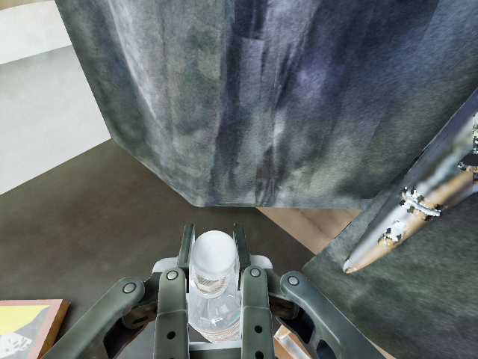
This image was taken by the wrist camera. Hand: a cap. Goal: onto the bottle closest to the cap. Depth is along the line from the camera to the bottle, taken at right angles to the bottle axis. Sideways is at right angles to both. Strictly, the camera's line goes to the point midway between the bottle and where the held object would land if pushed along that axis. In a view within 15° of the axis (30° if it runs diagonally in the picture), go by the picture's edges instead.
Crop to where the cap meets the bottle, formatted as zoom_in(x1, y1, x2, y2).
zoom_in(160, 210, 260, 310)
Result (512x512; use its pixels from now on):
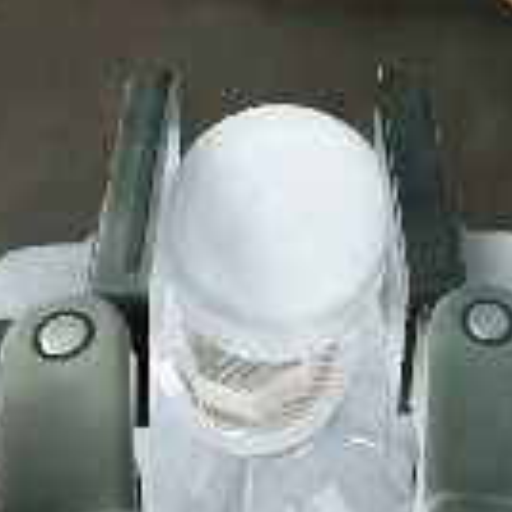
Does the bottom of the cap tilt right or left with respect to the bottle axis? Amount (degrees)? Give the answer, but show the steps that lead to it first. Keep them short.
Bottom at (277, 244)
10 mm back along its center line: (280, 214)
If it were straight, that would be at (269, 214)
The difference has a component of 10.2 px right
At about 8.33 px/mm, that's 10.2 / 8.33 = 1.2 mm
Its tail end leans asin(1.2 / 10) = 7° that way, so its bottom points left
Final answer: 7° left
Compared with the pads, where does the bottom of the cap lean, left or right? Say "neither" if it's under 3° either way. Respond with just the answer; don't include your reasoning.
neither
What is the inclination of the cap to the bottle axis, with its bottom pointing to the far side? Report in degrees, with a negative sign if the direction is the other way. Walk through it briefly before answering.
Bottom at (277, 244)
10 mm back along its center line: (280, 214)
If it were straight, that would be at (269, 214)
The difference has a component of 4.3 px to the near side
At about 7.79 px/mm, that's 4.3 / 7.79 = 0.6 mm
Its tail end leans asin(0.6 / 10) = 3° that way, so its bottom points to the far side
Final answer: +3
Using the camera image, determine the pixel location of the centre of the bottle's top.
(247, 319)
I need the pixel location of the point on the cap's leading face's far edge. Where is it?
(245, 145)
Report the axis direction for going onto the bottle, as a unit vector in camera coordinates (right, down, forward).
[0.02, 0.63, 0.77]
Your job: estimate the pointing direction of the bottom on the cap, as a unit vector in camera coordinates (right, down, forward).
[-0.11, 0.63, 0.77]
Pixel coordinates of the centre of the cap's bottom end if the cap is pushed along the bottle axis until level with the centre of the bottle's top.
(298, 318)
